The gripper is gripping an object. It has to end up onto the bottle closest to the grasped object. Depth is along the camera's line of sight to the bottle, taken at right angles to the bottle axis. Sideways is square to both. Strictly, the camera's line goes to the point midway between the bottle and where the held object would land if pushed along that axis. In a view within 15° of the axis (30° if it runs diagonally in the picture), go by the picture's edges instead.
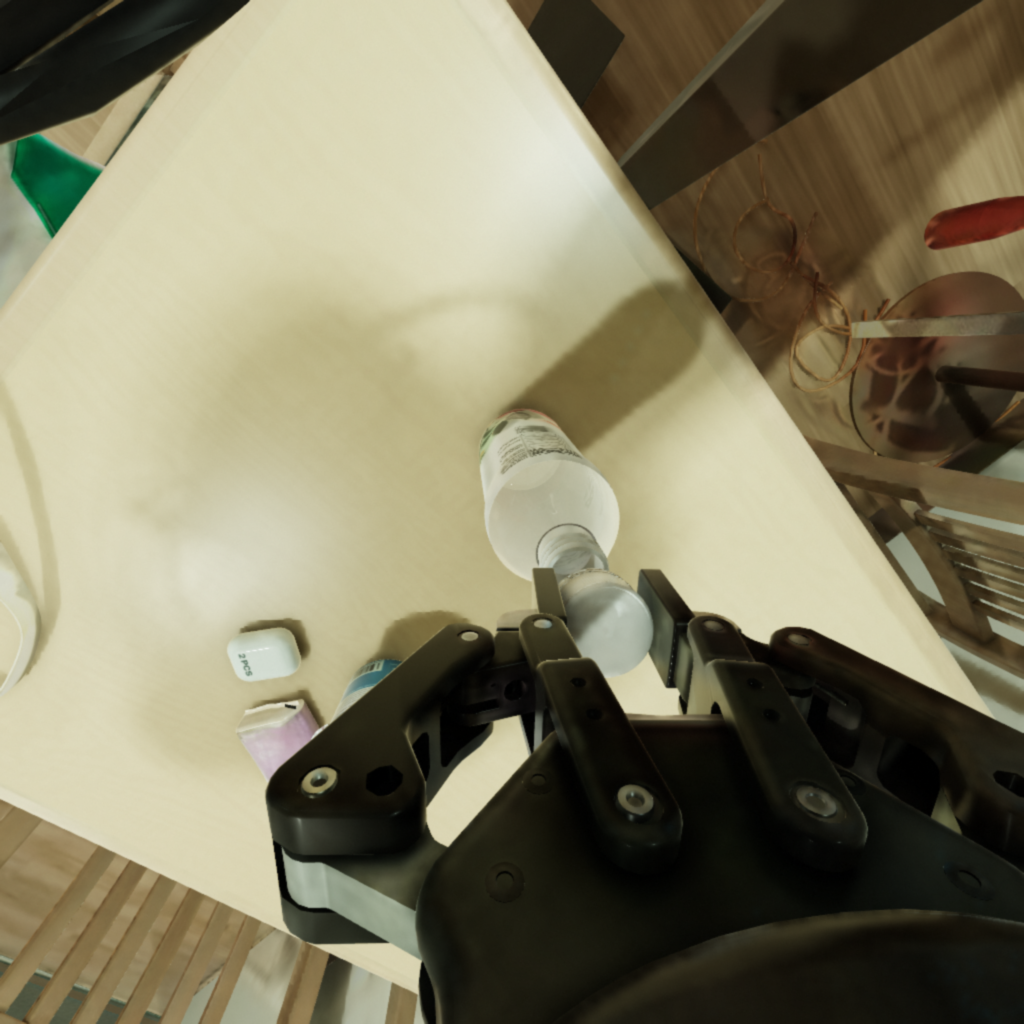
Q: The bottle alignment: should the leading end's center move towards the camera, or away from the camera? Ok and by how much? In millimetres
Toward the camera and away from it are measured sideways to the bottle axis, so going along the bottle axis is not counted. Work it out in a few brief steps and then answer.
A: Leading end at (592, 614), bottle at (577, 576)
Gap along the axis ≈ 20.8 mm
Pushed straight on, it lands at (579, 584)
Its miss has a component of 8.9 px away from the camera
Scale that way ≈ 2.22 px/mm
Offset = 8.9 / 2.22 = 4.0 mm
=> towards, 4.0 mm
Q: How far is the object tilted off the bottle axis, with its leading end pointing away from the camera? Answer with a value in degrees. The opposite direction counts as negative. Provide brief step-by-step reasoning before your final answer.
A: If it were straight, the object would be seen about 36° from end-on
It's seen about 16° from end-on
Its tail end leans 36 - 16 = 20° towards the camera, so its leading end points away from the camera
=> 20
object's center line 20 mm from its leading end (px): (604, 628)
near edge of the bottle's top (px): (565, 549)
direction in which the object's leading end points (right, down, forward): [-0.02, -0.01, 1.00]
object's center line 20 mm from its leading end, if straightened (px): (608, 649)
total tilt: 21°
